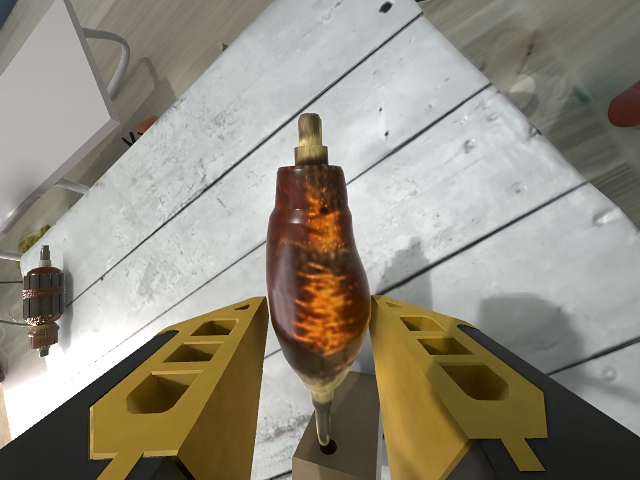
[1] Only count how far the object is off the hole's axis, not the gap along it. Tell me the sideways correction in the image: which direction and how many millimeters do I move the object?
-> Right, 2.0 mm

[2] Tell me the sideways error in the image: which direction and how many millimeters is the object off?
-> Left, 2.0 mm

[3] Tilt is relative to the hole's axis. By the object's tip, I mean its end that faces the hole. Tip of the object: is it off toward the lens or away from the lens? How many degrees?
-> Away from the lens, 19°

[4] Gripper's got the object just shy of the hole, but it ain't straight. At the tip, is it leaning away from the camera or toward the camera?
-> Away

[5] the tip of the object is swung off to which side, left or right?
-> right
